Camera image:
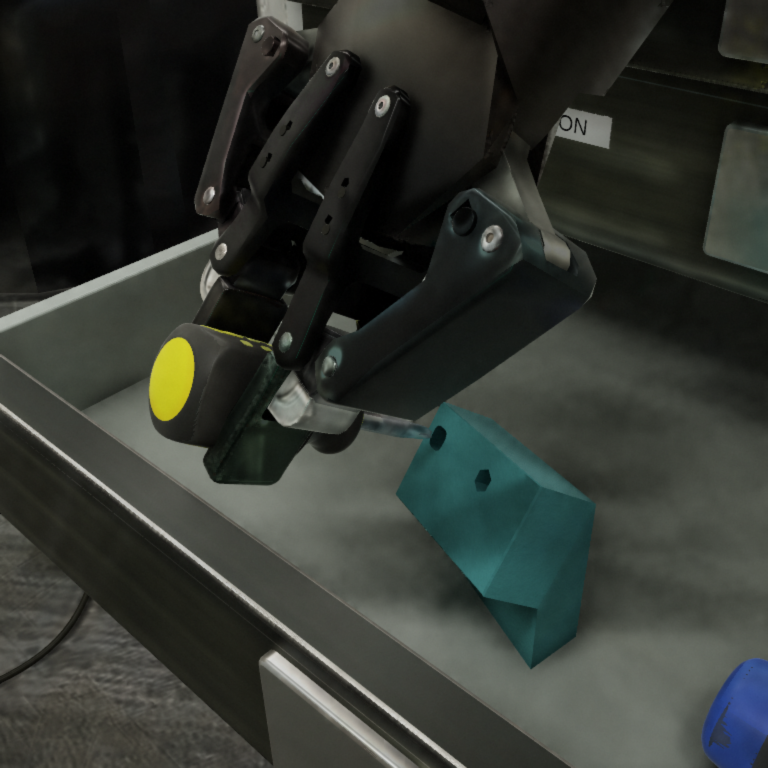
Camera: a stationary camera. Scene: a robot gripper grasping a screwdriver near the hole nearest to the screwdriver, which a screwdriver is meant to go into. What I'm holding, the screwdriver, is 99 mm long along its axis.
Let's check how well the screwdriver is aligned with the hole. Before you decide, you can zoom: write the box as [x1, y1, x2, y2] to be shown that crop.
[330, 360, 460, 490]
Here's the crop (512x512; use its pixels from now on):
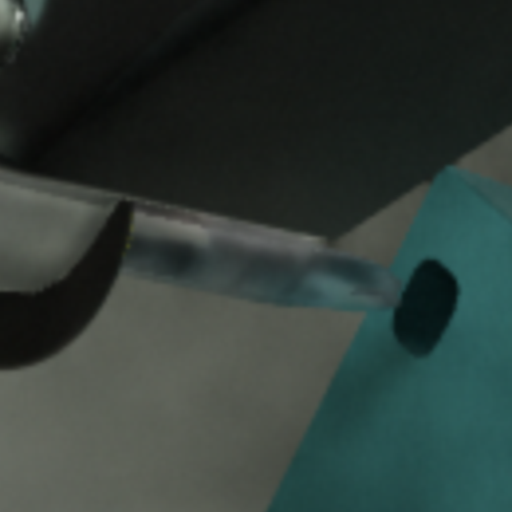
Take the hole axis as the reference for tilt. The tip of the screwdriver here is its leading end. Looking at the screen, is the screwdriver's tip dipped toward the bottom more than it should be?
No
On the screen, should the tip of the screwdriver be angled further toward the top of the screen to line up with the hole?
No
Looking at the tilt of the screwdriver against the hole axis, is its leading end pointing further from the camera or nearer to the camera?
Further
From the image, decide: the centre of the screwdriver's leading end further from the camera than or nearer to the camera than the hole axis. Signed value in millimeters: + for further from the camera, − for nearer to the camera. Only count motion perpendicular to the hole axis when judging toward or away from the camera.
0.7
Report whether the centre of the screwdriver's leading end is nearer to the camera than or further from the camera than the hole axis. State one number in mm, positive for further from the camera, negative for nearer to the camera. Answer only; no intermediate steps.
0.7
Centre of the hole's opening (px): (425, 307)
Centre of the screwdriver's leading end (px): (392, 293)
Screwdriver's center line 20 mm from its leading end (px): (220, 255)
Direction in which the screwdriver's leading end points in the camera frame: [0.72, 0.19, 0.67]
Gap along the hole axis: 3.1 mm
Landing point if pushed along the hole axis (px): (421, 302)
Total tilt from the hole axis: 12 degrees
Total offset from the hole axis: 0.7 mm
